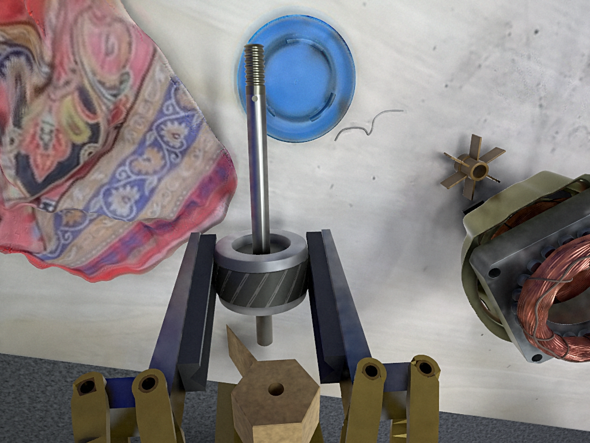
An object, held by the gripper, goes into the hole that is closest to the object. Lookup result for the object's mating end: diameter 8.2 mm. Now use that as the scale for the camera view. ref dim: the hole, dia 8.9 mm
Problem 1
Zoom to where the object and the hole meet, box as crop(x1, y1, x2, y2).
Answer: crop(170, 290, 320, 440)
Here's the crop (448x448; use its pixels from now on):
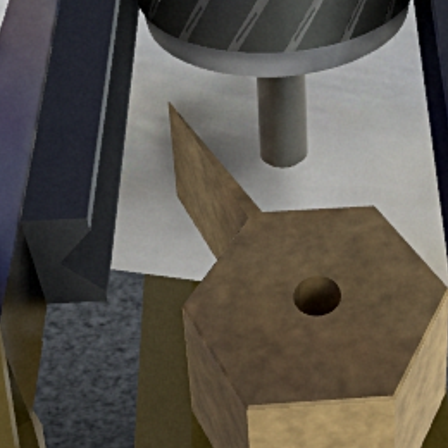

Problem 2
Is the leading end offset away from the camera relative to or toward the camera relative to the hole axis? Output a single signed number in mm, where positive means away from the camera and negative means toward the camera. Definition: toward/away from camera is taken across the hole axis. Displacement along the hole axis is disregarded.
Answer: -0.3

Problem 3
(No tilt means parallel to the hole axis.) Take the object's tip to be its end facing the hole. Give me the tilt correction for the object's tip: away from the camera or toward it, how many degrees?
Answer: Away from the camera, 8°

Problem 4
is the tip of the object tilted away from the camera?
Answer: no

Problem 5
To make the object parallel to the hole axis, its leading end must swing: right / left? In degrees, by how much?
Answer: 0°
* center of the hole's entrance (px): [317, 295]
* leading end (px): [284, 155]
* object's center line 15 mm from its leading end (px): [281, 79]
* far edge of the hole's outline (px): [316, 276]
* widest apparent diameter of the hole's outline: 48 px
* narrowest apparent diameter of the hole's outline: 40 px
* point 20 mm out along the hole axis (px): [315, 215]
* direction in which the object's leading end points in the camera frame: [0.01, 0.95, 0.30]
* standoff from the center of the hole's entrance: 34.7 mm
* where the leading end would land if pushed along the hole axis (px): [289, 299]
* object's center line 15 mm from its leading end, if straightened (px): [281, 86]
